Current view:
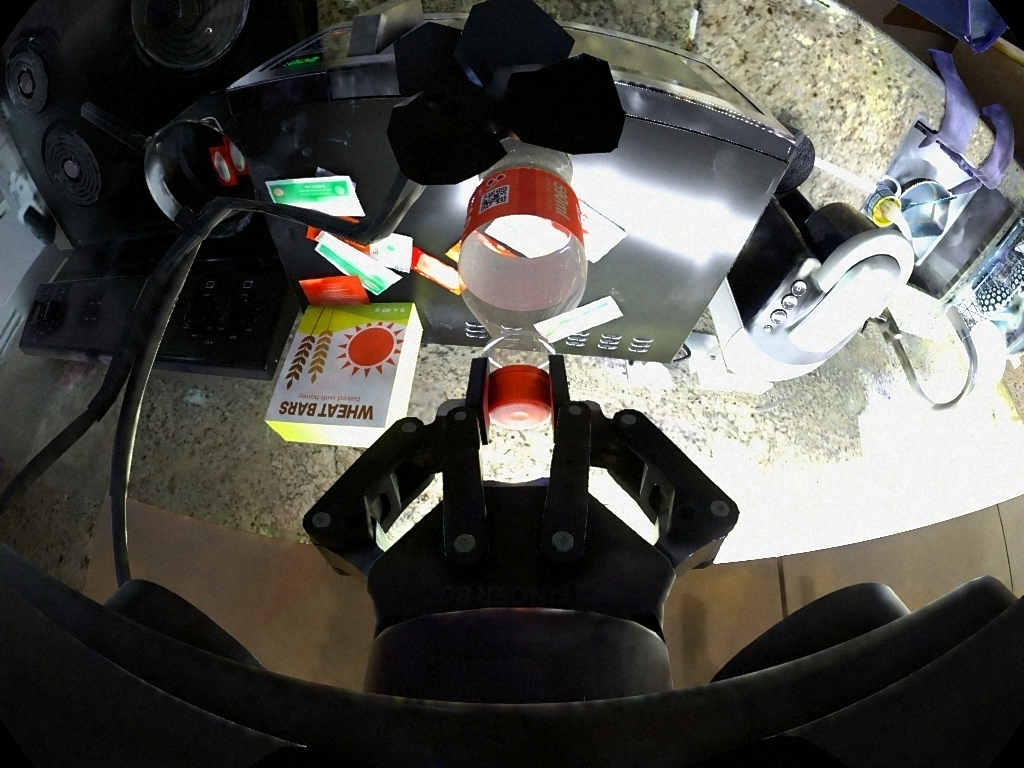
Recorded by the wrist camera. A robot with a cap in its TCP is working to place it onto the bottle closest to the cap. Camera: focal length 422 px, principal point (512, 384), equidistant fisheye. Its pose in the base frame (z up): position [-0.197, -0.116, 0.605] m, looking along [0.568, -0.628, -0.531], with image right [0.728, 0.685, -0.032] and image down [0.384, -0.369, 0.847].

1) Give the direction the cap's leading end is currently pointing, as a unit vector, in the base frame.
[-0.02, -0.01, -1.00]

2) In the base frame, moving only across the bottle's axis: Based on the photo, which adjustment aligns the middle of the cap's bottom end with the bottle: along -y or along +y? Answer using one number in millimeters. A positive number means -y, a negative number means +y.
-2.0

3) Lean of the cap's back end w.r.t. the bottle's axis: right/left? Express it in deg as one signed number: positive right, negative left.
+1

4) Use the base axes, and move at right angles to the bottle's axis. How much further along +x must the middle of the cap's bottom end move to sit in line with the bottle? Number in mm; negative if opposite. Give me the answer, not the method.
-2.3

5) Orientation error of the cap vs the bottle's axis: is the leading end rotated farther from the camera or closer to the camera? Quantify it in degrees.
1 degree closer

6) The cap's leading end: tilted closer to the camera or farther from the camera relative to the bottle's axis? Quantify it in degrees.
1 degree closer

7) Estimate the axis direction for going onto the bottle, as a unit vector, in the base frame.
[0.00, 0.00, -1.00]

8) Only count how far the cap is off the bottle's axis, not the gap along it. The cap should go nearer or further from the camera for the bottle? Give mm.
Nearer, 3.0 mm.
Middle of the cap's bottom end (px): (519, 382)
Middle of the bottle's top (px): (519, 355)
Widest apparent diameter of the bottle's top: 72 px
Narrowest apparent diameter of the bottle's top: 42 px
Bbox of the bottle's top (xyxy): [483, 333, 555, 375]
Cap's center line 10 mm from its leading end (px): (519, 402)
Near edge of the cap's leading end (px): (520, 364)
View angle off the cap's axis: 58 degrees
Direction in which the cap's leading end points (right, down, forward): [0.01, -0.85, 0.52]
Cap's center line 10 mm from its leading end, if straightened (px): (519, 402)
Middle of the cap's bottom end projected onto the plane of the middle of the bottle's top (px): (520, 359)
